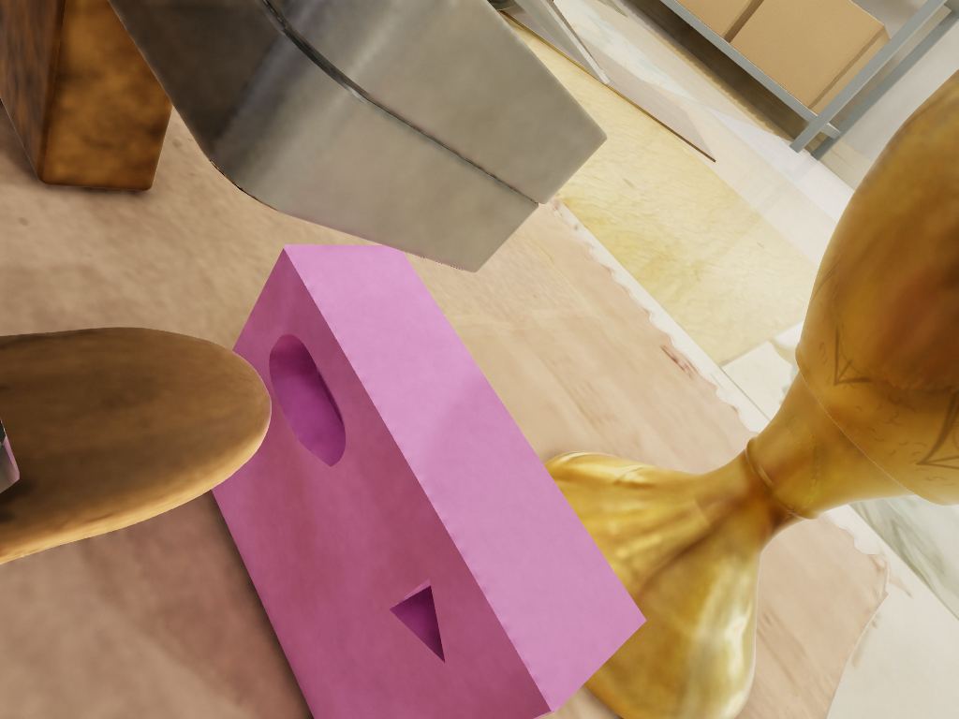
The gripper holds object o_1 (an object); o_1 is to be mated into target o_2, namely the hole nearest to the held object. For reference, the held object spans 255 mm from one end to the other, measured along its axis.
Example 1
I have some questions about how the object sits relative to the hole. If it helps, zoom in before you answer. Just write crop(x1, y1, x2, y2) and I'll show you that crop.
crop(20, 180, 480, 640)
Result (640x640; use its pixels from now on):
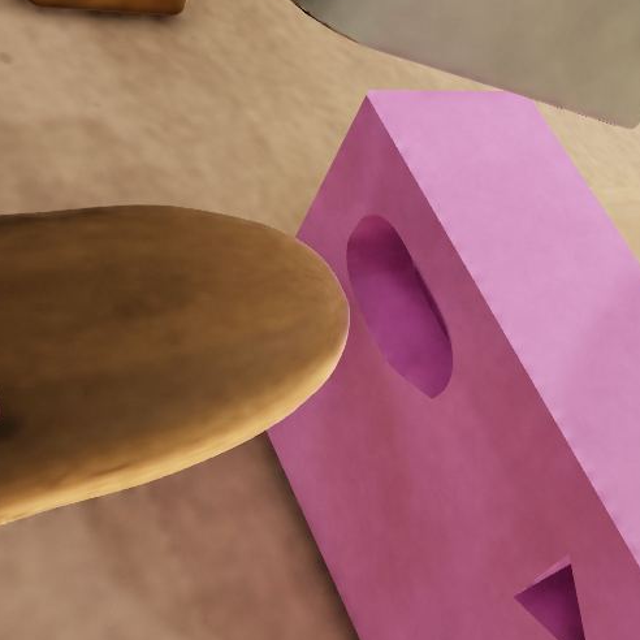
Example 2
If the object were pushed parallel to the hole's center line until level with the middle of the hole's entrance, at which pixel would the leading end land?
(390, 287)
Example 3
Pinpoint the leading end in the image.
(339, 297)
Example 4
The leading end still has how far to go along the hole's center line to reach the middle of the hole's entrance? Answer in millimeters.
9.1 mm
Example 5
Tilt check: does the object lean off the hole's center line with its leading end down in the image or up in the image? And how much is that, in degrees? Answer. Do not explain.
1° up
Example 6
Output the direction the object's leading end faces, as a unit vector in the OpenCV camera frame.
[0.66, -0.14, 0.74]
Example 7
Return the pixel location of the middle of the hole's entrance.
(396, 307)
